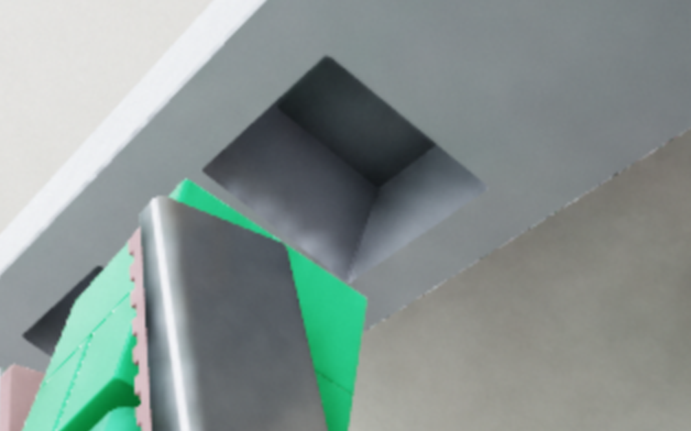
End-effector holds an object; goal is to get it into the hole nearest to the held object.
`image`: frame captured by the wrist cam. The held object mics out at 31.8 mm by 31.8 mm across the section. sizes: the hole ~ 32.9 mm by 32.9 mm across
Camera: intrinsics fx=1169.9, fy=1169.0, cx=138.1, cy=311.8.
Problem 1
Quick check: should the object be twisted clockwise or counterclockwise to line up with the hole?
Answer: clockwise
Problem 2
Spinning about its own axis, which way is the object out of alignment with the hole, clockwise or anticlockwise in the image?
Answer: It's out anticlockwise.
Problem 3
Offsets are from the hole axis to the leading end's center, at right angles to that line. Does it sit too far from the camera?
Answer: Yes.
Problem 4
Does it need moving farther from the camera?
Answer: No.
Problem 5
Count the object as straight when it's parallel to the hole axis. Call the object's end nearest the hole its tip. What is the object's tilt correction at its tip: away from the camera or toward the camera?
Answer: The tip needs 5° toward the camera.
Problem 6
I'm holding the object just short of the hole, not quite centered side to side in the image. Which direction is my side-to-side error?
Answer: Leftward.
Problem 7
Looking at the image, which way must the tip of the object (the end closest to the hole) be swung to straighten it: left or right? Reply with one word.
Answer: right
